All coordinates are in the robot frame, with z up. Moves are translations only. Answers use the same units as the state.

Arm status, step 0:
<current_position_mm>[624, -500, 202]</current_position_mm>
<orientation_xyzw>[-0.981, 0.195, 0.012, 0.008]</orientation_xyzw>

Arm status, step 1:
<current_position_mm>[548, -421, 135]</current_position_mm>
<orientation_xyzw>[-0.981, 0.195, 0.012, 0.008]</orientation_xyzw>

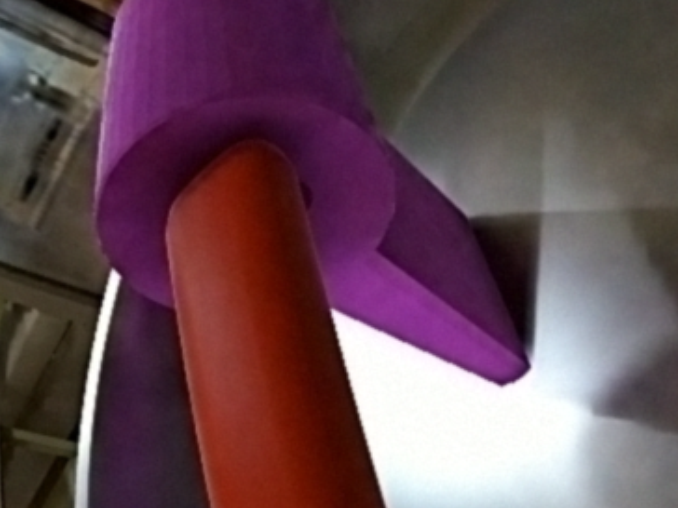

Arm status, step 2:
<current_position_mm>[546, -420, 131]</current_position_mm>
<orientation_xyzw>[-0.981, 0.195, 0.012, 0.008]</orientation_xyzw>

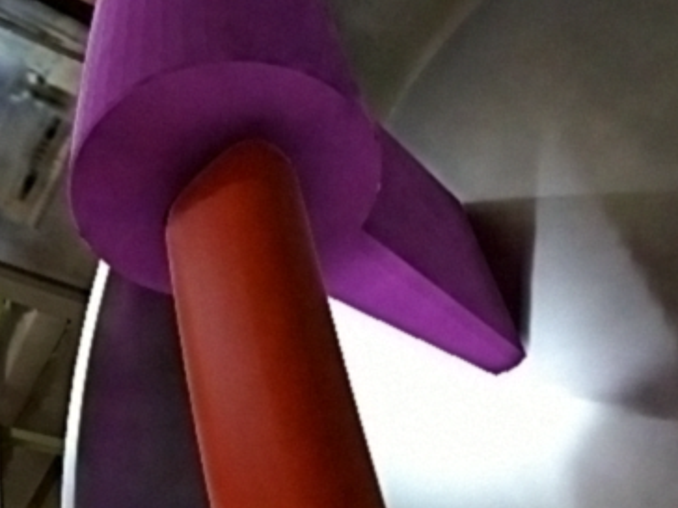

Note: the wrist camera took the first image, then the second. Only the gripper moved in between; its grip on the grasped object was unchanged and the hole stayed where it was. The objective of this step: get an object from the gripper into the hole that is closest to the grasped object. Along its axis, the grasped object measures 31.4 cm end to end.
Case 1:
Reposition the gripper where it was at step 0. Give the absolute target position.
[624, -500, 202]
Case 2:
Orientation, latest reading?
[-0.981, 0.195, 0.012, 0.008]
